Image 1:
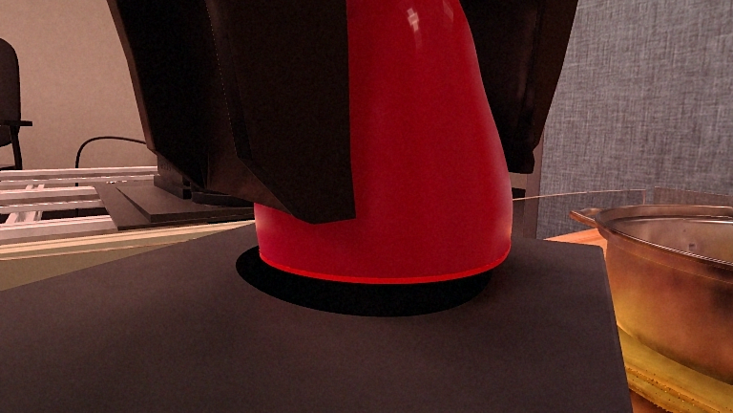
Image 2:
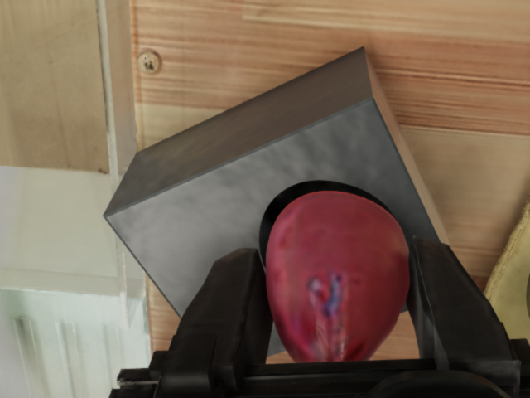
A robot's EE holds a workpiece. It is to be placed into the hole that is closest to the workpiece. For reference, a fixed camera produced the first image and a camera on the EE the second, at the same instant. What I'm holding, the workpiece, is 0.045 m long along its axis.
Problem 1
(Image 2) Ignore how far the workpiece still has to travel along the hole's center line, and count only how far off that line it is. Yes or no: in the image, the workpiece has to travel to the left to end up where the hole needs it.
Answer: Yes
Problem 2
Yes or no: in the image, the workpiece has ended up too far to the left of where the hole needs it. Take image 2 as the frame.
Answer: No
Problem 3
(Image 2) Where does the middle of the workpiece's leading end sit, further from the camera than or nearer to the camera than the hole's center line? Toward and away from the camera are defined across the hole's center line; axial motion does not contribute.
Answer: further
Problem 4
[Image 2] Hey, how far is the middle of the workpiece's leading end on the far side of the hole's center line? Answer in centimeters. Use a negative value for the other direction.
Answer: 0.23
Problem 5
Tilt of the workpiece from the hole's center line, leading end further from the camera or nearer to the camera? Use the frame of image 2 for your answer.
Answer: further
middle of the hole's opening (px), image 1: (368, 261)
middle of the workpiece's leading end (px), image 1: (387, 246)
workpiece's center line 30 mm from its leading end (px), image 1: (380, 52)
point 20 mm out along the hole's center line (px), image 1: (370, 136)
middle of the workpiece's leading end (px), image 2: (332, 255)
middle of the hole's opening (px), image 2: (325, 243)
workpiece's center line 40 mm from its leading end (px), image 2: (333, 344)
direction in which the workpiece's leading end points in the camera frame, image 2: [0.09, -0.46, 0.89]
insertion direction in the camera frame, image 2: [0.07, -0.52, 0.85]
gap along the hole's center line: 0.27 cm
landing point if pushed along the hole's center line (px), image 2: (332, 249)
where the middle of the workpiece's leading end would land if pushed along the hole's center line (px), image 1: (387, 262)
